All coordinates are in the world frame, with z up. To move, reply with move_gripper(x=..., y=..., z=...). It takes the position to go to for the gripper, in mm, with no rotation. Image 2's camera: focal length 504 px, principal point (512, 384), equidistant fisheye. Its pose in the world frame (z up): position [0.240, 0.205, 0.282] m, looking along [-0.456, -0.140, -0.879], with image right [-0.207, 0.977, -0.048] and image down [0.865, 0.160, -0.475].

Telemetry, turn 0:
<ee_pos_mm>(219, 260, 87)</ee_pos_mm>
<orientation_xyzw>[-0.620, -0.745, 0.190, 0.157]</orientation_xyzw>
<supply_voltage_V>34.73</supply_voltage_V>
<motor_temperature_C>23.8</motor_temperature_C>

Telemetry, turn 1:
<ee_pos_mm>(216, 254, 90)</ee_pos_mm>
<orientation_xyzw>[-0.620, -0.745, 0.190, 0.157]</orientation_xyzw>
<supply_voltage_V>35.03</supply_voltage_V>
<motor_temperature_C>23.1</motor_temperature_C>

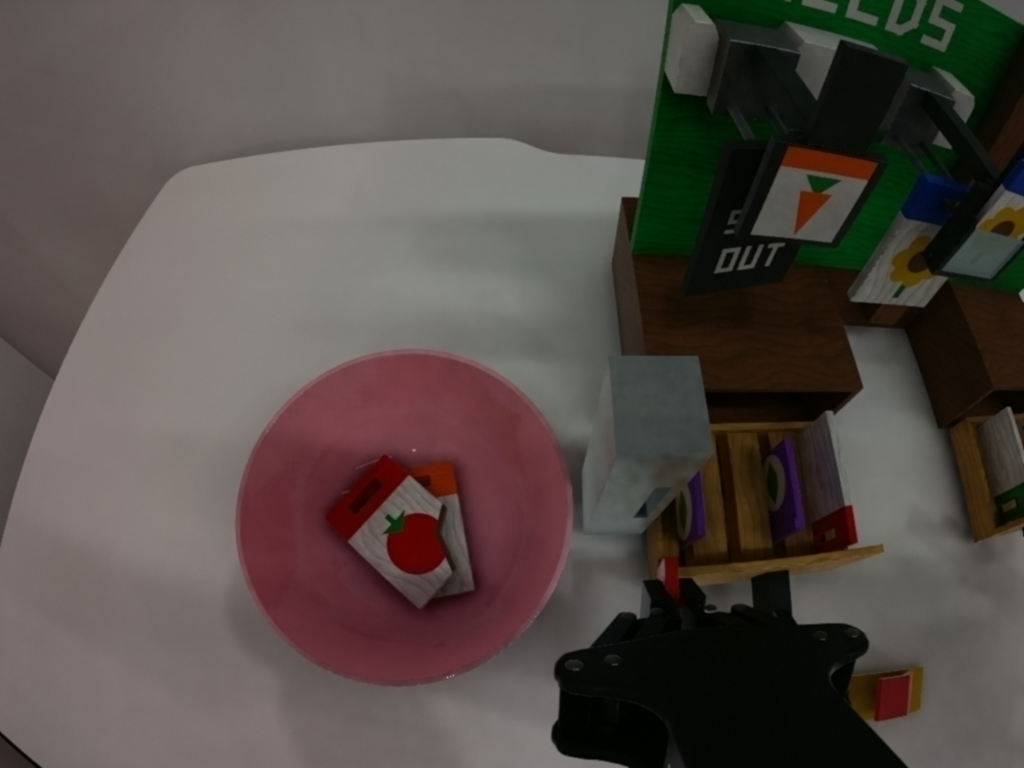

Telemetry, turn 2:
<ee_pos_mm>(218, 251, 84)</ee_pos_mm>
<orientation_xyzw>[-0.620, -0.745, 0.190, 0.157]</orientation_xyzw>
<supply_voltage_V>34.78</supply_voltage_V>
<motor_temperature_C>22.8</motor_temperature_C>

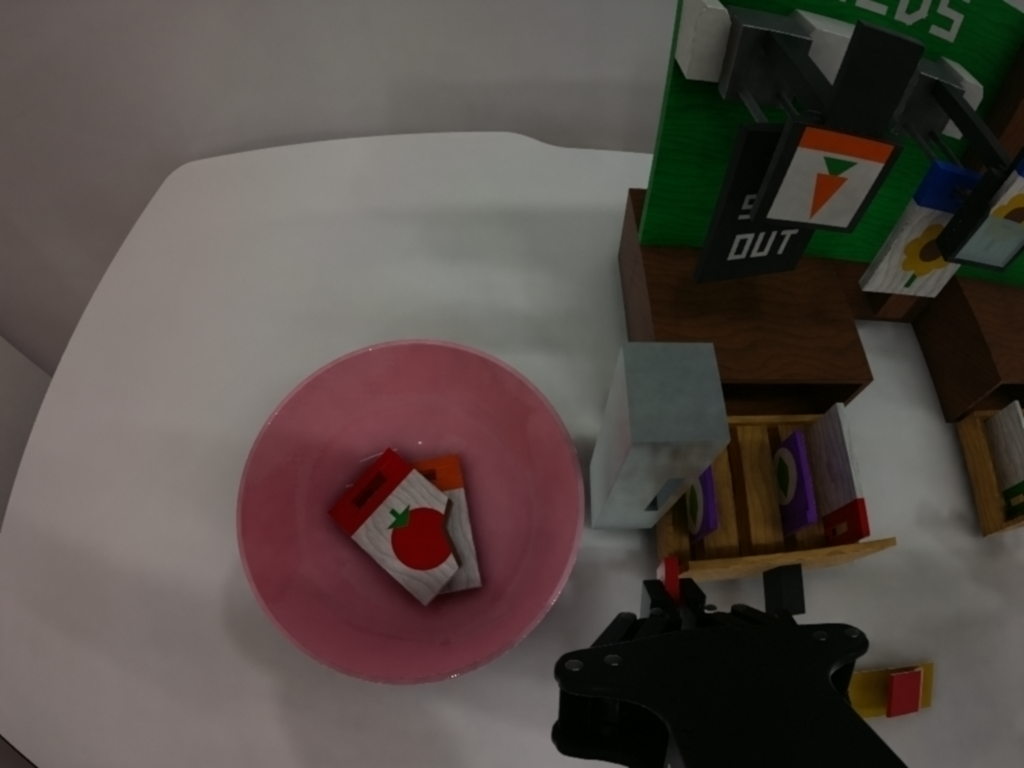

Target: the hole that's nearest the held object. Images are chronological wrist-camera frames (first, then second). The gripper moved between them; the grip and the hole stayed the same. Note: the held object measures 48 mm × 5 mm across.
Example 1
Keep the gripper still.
move_gripper(x=218, y=251, z=84)
